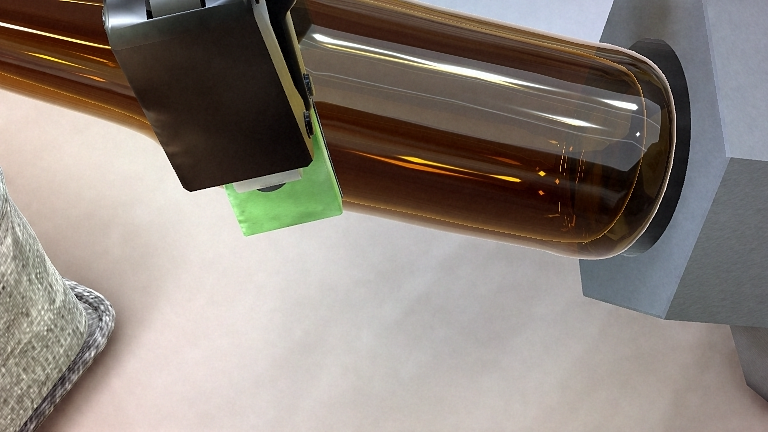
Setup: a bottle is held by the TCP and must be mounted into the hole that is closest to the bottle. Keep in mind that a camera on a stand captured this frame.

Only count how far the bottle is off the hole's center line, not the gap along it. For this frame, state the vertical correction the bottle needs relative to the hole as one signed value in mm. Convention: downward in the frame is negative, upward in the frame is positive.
+3.6 mm
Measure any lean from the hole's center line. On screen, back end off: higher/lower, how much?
Higher, 6°
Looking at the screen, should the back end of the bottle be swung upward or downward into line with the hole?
downward
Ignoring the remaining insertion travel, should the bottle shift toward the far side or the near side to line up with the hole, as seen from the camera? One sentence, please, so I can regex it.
It should shift toward the far side.
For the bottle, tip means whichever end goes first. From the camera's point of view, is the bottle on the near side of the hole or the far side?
The near side.
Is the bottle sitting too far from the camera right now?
No
